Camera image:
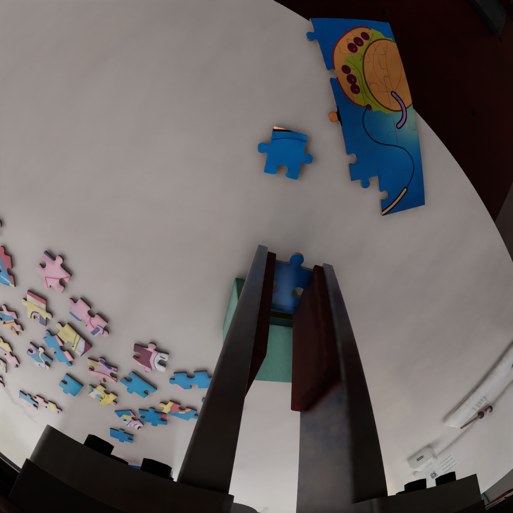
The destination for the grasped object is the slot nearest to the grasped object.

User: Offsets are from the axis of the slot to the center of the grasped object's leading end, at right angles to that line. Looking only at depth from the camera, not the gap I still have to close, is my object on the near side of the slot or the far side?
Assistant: It's on the near side.

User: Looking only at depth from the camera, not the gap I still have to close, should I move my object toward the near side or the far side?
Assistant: Toward the far side.

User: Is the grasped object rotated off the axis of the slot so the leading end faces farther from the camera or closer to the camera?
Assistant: farther

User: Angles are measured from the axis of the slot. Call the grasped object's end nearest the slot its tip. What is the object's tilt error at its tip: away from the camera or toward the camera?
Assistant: The tip is off by 13.6° away from the camera.

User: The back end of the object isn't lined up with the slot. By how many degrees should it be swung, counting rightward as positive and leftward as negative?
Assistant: -2.7°

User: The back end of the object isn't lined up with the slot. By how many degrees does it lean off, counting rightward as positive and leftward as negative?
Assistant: +2.7°

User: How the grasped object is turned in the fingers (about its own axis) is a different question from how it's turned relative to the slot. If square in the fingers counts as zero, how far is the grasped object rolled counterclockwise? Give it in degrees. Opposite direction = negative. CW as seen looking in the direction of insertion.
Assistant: 1.3

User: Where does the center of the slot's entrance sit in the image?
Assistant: (274, 314)

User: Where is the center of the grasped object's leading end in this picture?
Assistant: (276, 308)

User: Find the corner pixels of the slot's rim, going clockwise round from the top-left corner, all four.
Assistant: (251, 307), (294, 314), (297, 320), (253, 314)

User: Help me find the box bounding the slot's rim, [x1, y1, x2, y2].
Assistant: [251, 307, 297, 320]

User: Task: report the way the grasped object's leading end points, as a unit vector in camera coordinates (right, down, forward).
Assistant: [-0.24, 0.81, 0.53]

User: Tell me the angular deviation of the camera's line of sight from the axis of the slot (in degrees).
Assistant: 61.0

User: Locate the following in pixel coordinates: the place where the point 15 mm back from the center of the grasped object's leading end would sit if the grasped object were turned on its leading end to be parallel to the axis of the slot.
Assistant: (288, 272)

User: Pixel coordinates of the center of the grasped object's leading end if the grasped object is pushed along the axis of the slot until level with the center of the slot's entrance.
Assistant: (273, 316)

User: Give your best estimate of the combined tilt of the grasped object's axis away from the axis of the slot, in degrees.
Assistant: 13.9
